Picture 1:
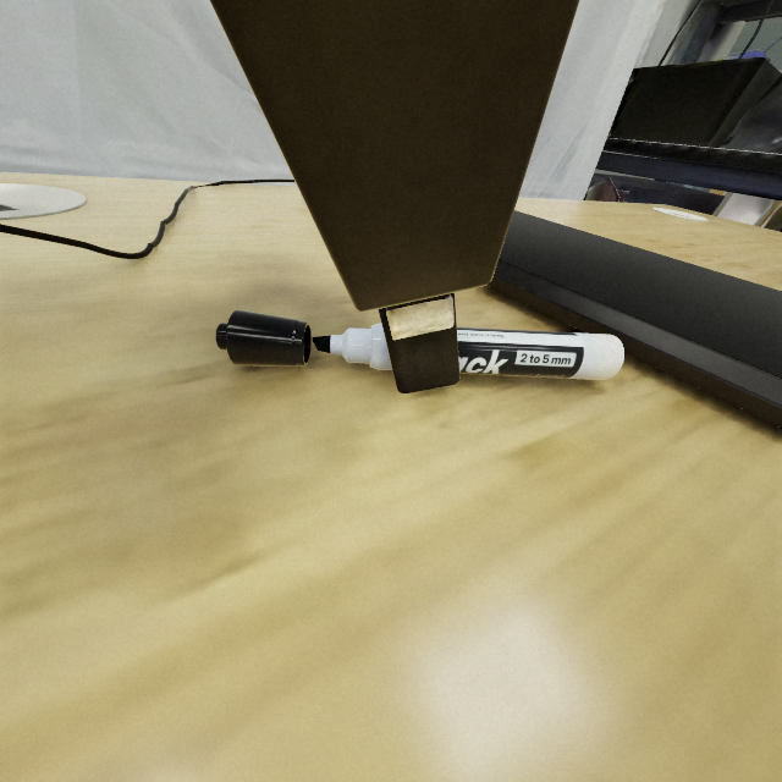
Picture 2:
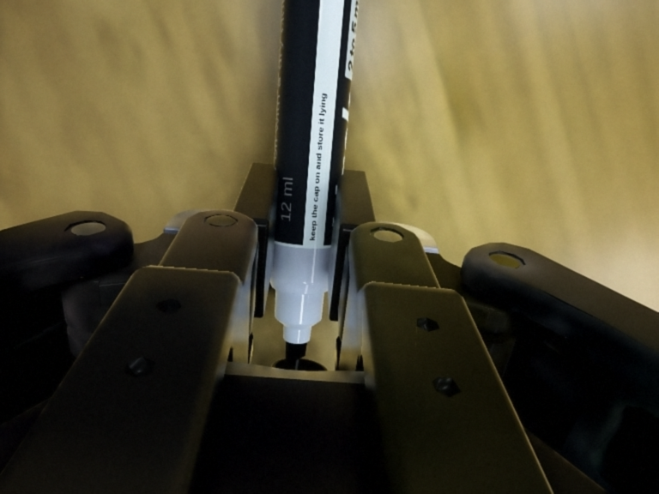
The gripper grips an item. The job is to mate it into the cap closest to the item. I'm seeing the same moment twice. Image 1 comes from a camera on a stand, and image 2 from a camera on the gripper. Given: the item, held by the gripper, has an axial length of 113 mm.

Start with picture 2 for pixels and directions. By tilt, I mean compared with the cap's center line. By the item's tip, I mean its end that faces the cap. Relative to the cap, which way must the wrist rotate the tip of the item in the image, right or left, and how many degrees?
Left, 3.4 degrees
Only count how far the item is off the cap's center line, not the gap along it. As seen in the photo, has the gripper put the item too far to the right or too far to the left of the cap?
It has put it too far to the left.
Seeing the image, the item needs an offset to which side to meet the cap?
The right
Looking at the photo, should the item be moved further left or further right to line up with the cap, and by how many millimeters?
Further right, 2.4 mm
